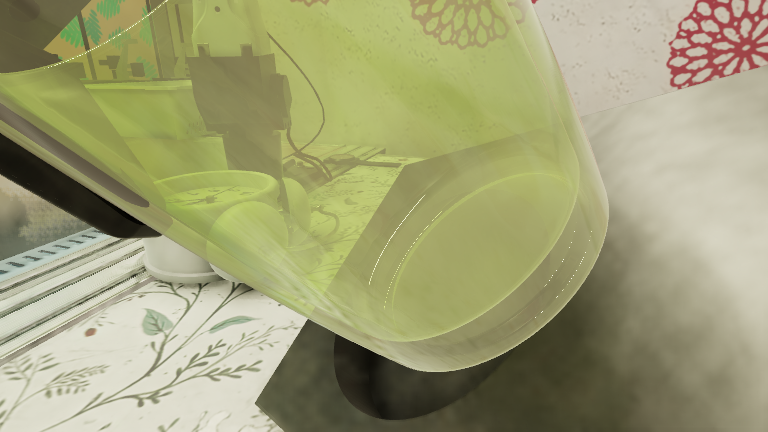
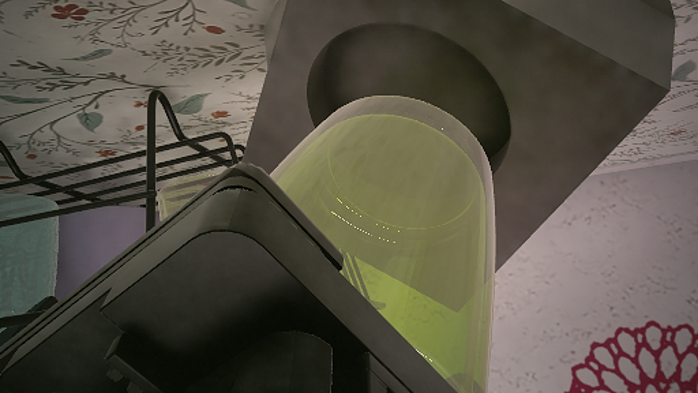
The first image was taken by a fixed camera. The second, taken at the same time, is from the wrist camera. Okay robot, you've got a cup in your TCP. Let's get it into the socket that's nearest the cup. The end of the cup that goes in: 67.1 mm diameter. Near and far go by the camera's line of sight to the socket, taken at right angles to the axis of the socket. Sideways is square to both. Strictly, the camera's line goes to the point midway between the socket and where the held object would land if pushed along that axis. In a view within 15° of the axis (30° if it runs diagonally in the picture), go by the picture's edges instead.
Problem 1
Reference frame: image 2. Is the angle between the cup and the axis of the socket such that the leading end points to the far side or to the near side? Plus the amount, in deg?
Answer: 3 degrees to the far side
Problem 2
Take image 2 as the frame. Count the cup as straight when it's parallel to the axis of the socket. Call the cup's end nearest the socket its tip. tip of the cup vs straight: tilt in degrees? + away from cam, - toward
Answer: +3°
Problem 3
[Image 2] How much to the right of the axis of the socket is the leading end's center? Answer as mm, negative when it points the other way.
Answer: 7.2
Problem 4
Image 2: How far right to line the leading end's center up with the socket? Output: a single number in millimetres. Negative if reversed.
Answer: -7.2
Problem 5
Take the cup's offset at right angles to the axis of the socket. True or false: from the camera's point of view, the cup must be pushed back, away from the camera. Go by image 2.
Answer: False
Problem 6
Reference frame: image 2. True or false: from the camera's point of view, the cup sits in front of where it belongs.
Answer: False
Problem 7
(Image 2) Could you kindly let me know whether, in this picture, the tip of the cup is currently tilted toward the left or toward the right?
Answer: The tip is tilted toward the left.
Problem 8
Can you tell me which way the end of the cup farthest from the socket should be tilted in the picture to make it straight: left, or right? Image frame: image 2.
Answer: Left
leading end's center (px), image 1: [477, 255]
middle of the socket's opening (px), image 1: [425, 286]
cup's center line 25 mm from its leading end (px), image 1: [410, 183]
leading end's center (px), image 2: [401, 170]
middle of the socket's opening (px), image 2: [403, 119]
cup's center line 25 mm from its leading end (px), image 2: [381, 219]
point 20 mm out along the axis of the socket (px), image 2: [382, 157]
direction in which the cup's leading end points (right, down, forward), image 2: [0.31, -0.64, 0.70]
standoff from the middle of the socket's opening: 3.8 mm
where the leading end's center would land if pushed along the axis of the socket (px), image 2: [404, 163]
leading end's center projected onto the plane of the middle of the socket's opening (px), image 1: [486, 264]
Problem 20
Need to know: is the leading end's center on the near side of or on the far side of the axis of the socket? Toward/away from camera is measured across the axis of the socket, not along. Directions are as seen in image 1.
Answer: near side
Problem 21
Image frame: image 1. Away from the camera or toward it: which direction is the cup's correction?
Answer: Away from the camera.
